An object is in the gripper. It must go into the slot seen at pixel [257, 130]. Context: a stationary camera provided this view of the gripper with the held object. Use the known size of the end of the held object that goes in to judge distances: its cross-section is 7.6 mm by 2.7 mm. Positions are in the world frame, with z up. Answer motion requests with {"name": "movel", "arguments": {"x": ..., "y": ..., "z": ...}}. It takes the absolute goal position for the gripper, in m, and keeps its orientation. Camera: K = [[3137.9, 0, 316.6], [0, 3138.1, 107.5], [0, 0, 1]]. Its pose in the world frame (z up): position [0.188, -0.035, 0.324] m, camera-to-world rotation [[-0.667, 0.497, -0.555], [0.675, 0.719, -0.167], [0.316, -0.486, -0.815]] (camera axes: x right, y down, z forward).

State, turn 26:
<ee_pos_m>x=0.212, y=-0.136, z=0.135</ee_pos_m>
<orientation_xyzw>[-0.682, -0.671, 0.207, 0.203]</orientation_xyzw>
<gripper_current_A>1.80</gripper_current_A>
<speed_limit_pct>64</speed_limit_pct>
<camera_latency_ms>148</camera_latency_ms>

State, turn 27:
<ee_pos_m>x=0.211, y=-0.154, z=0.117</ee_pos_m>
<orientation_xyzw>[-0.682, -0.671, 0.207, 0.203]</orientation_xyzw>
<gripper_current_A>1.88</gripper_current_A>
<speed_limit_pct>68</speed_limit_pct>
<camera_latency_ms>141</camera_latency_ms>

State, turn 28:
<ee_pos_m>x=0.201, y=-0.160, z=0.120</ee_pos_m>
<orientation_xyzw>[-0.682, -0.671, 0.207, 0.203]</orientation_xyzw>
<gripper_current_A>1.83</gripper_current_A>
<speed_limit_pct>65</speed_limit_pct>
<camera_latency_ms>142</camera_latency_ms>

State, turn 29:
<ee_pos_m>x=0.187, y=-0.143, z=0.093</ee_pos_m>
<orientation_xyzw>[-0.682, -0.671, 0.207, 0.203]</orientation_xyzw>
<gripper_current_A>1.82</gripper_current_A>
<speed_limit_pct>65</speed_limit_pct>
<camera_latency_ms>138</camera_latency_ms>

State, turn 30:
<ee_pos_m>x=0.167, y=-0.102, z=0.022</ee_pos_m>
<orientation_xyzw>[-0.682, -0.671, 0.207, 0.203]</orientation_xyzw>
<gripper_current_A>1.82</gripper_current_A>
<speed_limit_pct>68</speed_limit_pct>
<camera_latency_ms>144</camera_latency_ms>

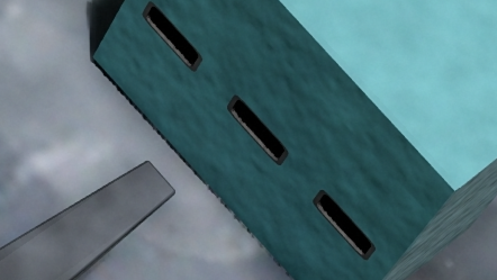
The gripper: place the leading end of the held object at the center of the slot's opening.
{"name": "movel", "arguments": {"x": 0.148, "y": -0.102, "z": 0.013}}

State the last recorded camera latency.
144 ms
